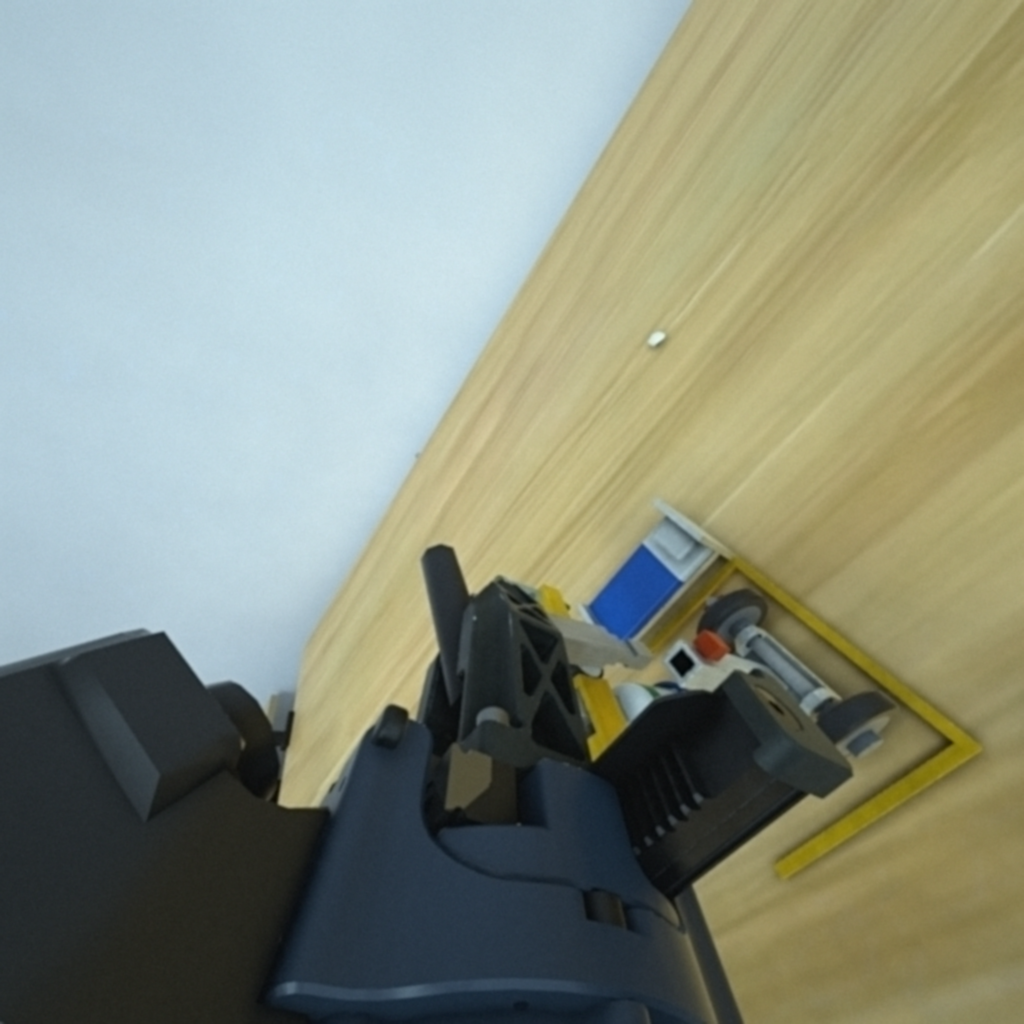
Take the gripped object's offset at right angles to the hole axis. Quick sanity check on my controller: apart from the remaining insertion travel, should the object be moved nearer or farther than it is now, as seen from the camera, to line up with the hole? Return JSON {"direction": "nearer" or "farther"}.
{"direction": "nearer"}
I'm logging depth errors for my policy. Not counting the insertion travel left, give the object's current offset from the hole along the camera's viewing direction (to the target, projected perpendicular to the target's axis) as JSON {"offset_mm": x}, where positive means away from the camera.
{"offset_mm": 8.6}
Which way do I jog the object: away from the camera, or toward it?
toward
